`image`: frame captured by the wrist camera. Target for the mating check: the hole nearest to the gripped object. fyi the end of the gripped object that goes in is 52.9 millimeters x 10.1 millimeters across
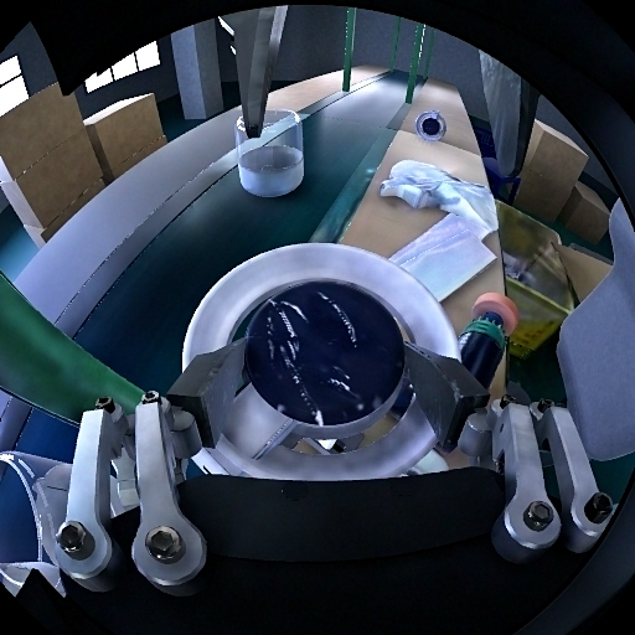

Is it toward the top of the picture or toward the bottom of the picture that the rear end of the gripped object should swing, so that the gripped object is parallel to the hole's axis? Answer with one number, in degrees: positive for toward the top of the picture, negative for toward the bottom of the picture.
-1.4
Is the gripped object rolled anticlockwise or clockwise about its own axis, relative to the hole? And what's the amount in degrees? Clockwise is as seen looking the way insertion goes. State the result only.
clockwise, 1.5°
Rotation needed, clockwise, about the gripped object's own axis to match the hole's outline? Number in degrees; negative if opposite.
-1.5
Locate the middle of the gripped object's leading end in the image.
(312, 432)
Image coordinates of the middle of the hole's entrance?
(324, 435)
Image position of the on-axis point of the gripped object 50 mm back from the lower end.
(314, 421)
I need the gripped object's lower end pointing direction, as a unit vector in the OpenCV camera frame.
[-0.04, 0.57, 0.82]
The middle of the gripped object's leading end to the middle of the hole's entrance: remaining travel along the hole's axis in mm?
Hard to tell when looking along the axis: probably 0 to 33 mm. A side view would help.
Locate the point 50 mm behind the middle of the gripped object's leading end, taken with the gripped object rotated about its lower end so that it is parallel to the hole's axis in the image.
(313, 422)
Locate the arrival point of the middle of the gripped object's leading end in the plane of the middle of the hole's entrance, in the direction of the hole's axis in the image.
(312, 435)
